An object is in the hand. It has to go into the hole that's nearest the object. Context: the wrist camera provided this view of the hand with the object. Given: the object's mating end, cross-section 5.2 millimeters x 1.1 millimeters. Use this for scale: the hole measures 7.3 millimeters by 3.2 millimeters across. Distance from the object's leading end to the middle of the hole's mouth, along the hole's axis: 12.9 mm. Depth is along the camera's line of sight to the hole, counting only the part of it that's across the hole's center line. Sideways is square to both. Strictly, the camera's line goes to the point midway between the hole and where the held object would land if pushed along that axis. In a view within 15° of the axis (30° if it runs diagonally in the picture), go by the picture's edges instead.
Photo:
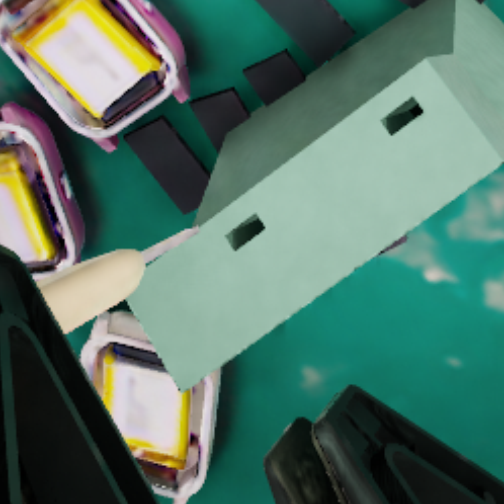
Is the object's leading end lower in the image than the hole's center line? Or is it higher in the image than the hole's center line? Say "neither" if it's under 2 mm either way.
higher

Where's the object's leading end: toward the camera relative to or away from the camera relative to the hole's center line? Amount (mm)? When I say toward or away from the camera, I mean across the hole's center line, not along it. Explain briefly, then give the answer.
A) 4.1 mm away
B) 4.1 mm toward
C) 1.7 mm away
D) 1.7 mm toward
Leading end at x=192, y=231, hole at x=245, y=232
Gap along the axis ≈ 12.9 mm
Pushed straight in, it lands at x=216, y=220
Its miss has a component of 21.9 px away from the camera
Scale that way ≈ 5.3 px/mm
Offset = 21.9 / 5.3 = 4.1 mm
Answer: A

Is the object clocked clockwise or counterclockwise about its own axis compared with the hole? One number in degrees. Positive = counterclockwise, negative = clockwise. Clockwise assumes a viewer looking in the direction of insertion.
-16

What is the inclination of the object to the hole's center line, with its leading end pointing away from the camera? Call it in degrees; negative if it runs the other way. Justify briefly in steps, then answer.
If it were straight, the object would be seen about 21° from end-on
It's seen about 20° from end-on
Its tail end leans 21 - 20 = 1° toward the camera, so its leading end points away from the camera
Answer: 1

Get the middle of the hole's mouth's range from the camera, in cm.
23.2 cm
